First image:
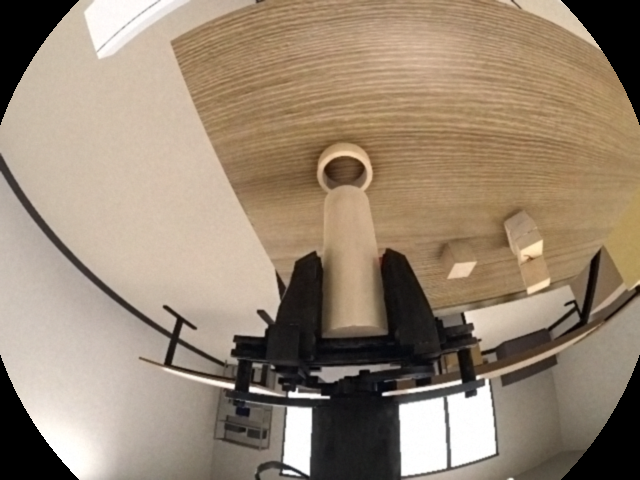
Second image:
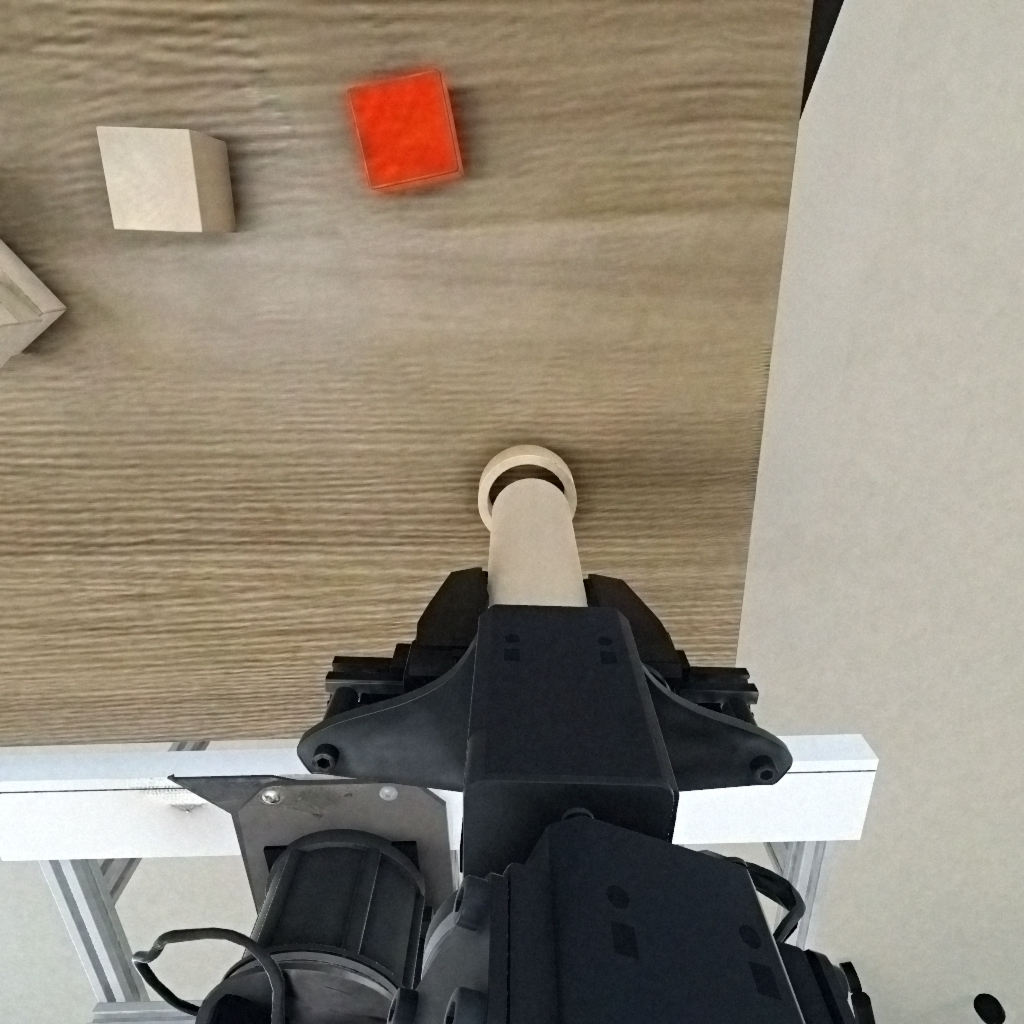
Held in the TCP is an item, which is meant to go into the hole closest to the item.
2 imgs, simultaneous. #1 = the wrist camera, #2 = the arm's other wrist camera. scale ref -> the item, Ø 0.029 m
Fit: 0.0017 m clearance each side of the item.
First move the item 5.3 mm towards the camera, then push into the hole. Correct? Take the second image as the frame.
No. That move goes the wrong way. Shift the item 5.3 mm away from the camera. Then guide it straight in.

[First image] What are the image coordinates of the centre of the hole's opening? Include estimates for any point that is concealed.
(344, 175)

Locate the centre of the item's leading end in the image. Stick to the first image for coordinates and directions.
(346, 203)

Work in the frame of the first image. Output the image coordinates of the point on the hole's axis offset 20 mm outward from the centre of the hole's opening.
(346, 191)

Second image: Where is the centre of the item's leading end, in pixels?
(530, 514)

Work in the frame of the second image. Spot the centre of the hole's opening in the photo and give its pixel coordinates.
(527, 502)

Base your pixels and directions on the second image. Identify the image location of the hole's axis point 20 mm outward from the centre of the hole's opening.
(528, 521)

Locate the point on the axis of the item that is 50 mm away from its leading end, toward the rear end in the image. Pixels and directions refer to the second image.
(534, 580)

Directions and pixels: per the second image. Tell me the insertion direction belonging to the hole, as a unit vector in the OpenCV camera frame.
[-0.01, -0.39, 0.92]

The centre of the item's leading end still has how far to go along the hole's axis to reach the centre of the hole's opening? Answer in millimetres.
25.5 mm

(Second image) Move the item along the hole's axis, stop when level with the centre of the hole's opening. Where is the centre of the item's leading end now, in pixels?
(528, 490)

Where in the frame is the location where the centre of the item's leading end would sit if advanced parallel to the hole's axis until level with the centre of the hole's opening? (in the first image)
(344, 181)
